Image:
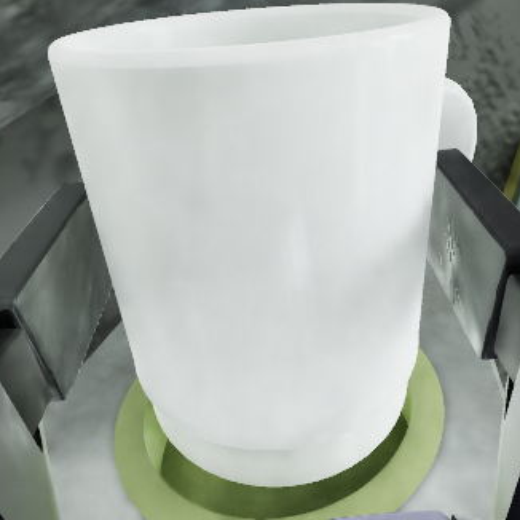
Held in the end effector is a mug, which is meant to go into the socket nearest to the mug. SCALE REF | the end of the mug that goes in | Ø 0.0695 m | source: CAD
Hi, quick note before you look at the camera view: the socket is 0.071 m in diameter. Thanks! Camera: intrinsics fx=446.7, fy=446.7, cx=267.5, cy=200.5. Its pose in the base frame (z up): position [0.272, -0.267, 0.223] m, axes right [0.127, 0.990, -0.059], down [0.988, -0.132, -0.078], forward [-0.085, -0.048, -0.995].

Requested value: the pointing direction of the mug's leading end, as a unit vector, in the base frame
[0.85, -0.07, -0.52]

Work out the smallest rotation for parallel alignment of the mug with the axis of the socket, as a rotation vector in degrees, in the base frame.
[2, -7, 4]

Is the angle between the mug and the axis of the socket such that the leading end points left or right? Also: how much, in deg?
3.2 degrees left

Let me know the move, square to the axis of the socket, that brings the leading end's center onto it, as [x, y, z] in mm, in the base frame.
[0.4, -1.7, 0.8]

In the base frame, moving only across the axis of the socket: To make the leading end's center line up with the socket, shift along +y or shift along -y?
-y

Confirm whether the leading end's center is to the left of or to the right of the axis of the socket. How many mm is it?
1.7 mm right

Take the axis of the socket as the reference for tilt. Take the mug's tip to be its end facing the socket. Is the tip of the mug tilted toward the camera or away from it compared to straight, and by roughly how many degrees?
Away from the camera, 7.1°

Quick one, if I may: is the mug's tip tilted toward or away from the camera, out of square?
Away

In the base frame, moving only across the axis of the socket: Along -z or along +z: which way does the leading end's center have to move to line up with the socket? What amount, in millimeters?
0.8 mm +z
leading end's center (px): (278, 364)
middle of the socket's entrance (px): (275, 387)
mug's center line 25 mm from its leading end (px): (271, 290)
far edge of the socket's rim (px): (263, 313)
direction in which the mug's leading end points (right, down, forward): [0.07, 0.89, 0.45]
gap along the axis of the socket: 6.5 mm
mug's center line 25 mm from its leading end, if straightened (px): (264, 284)
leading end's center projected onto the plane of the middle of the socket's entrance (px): (281, 383)
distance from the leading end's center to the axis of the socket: 1.9 mm
